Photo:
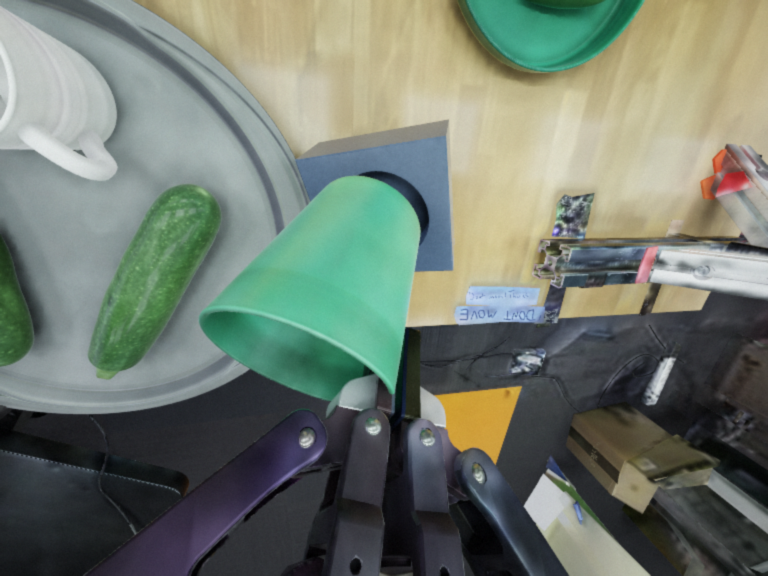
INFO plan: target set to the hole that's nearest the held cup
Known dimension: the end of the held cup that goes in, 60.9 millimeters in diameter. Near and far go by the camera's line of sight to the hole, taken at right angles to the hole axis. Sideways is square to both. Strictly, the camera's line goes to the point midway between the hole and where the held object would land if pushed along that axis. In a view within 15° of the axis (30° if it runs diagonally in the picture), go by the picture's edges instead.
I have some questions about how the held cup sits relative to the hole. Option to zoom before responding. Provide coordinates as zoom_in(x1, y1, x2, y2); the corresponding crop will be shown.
zoom_in(130, 10, 560, 440)
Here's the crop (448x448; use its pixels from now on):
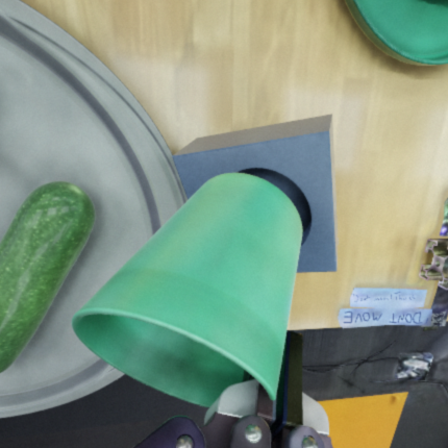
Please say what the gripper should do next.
Tilt the held cup's rear end 12 deg to the near side, pivoting on its leading end. Shift the held cup 5 mm right and 12 mm to the far side. Then guide it straight in.
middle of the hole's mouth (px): x=260, y=219
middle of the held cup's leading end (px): x=248, y=222
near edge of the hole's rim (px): x=282, y=174
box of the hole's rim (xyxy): [212, 168, 311, 260]
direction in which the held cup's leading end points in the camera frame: [0.28, -0.76, 0.58]
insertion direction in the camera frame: [0.20, -0.65, 0.74]
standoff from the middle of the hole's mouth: 28 mm
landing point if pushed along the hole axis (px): x=260, y=199
